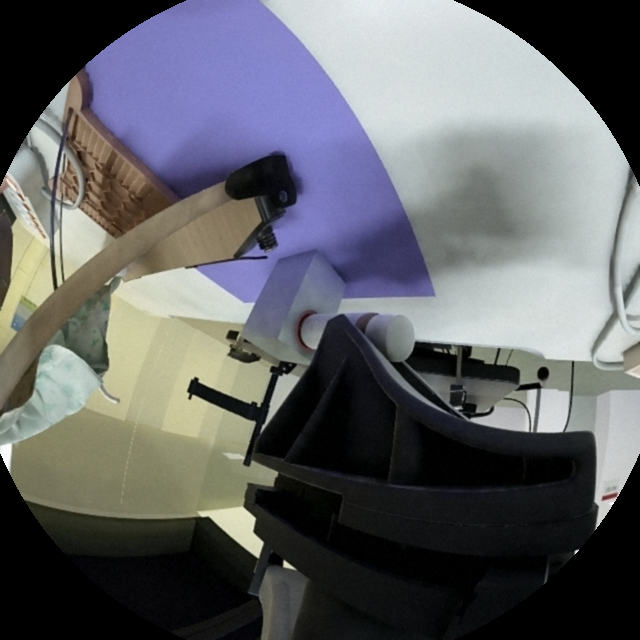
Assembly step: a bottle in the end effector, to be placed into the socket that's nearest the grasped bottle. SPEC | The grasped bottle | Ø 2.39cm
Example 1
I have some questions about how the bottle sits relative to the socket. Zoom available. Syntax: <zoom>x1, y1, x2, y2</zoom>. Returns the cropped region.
<zoom>270, 210, 450, 390</zoom>
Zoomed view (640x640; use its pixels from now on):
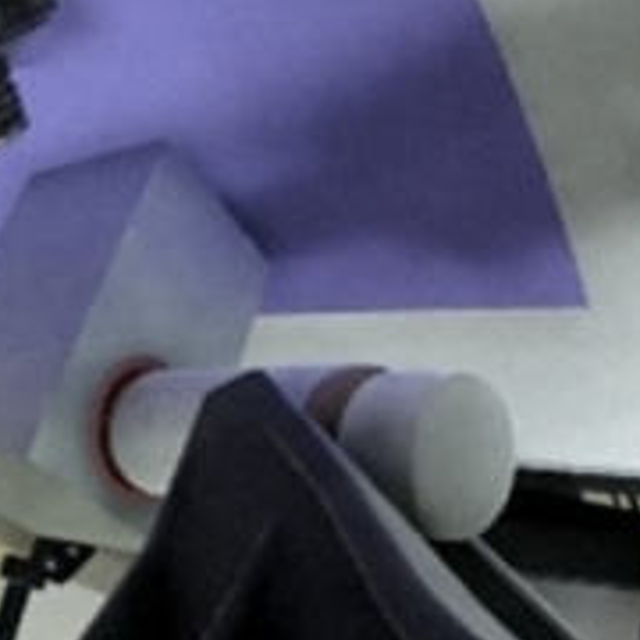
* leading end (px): (156, 431)
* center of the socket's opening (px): (143, 429)
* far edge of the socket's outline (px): (183, 431)
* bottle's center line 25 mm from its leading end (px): (228, 437)
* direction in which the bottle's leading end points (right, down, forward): [-0.51, 0.00, 0.86]
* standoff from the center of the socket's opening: 4 mm
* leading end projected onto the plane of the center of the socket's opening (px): (143, 431)
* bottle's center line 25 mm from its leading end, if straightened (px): (262, 435)
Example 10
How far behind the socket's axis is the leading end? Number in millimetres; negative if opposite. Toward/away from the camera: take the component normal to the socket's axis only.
0
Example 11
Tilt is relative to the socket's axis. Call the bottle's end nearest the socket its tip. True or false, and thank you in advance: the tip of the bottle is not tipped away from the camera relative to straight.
False
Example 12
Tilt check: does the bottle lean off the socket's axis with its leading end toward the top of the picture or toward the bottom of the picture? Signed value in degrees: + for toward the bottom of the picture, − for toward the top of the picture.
-1
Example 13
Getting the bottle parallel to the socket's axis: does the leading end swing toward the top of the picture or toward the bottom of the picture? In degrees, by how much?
1 deg down
